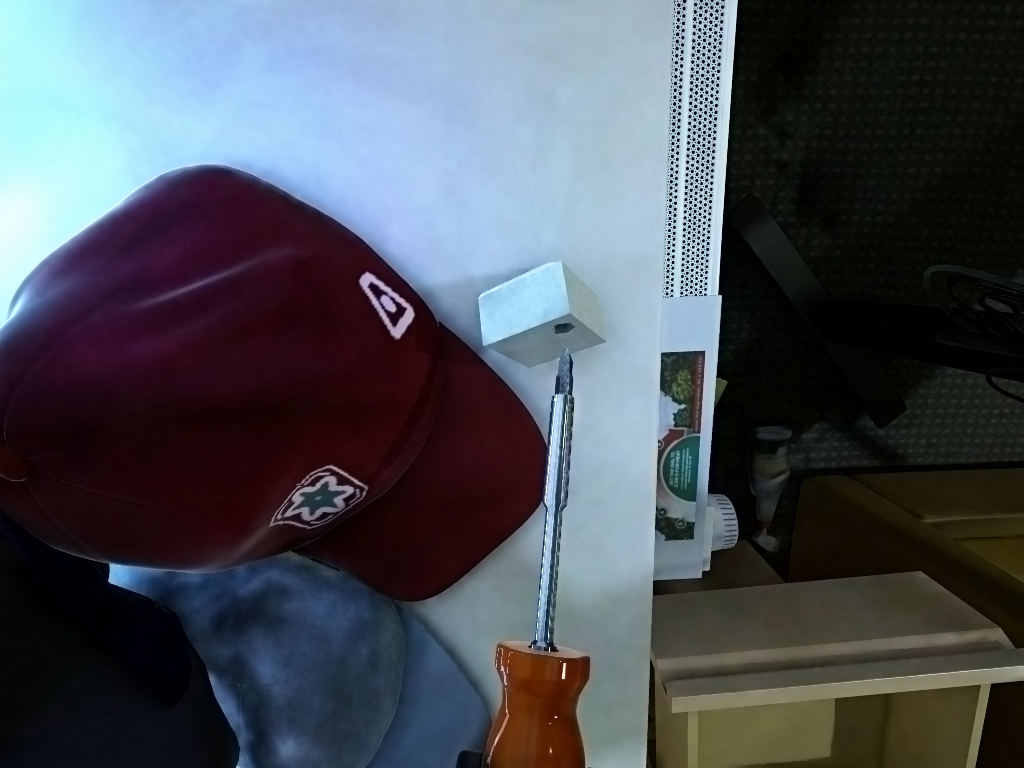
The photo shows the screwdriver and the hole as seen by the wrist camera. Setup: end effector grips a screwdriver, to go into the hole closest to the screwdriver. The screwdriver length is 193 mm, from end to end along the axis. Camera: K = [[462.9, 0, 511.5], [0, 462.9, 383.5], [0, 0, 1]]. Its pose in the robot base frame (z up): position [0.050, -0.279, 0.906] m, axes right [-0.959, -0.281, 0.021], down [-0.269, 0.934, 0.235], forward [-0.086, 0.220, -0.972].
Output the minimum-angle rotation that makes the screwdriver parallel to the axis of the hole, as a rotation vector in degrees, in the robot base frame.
[0, -8, 11]
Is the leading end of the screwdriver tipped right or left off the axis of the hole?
Right
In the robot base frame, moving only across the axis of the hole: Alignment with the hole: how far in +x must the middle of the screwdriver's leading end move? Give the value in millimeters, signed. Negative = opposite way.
0.1
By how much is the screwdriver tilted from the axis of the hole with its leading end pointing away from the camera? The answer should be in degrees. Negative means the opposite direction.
5.0
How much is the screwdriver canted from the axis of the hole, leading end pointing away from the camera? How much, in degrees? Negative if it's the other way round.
5.0
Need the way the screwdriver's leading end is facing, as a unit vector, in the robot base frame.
[0.10, -0.81, -0.58]
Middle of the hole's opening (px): (562, 328)
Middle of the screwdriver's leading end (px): (567, 348)
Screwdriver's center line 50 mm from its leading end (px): (557, 470)
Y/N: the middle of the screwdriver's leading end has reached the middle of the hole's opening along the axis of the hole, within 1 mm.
No
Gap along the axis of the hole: 9.7 mm
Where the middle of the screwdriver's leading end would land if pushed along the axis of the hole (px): (563, 327)
